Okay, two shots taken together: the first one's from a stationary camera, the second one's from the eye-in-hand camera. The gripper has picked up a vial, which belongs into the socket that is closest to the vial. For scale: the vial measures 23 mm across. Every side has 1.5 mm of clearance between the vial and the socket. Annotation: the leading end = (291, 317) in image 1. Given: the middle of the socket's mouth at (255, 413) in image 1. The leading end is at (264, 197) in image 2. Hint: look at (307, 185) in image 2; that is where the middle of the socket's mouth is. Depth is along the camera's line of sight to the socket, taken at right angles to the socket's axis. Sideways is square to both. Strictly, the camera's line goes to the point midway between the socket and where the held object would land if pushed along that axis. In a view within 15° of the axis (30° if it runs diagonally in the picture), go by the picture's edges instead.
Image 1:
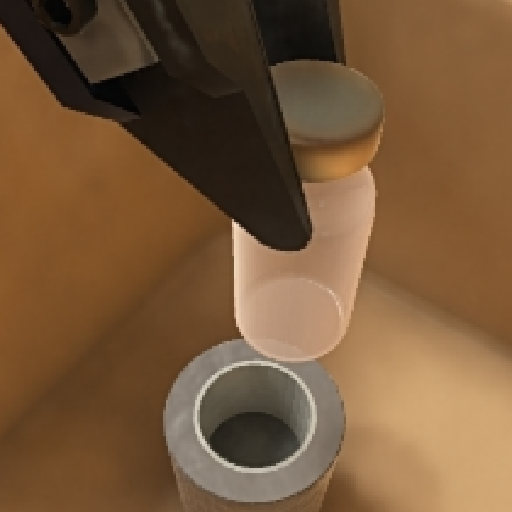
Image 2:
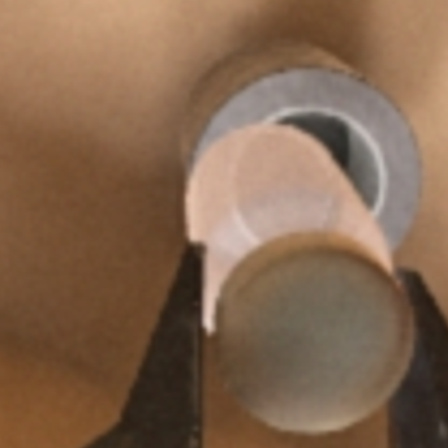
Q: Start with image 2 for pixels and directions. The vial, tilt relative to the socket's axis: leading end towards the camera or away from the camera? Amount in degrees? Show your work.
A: If it were straight, the vial would be seen about 17° from end-on
It's seen about 17° from end-on
Its rear end leans 17 - 17 = 0°
=> 0°
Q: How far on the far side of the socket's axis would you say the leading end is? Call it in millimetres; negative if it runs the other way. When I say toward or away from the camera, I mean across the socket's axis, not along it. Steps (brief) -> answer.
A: Image 2: leading end at (264, 197), socket at (307, 185)
Image 1: leading end at (291, 317), socket at (255, 413)
Let g be the gap along the axis, d the offset away from image 2's camera, and s the offset to the right in image 2
s ≈ -7.0 mm
In image 2 it looks -1.8 mm out along the axis: 0.3 g + 0.95 d + 0.07 s = -1.8
In image 1 it looks 19.8 mm out along the axis: 0.42 g - 0.3 d - 0.86 s = 19.8
Solving: g = 26.0 mm, d = -9.6 mm
=> -9.6
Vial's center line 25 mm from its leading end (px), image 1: (300, 233)
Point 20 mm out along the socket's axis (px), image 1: (257, 371)
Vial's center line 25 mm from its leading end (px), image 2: (284, 253)
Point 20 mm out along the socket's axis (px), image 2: (327, 217)
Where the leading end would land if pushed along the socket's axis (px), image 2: (247, 157)
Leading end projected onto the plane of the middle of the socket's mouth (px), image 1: (284, 377)
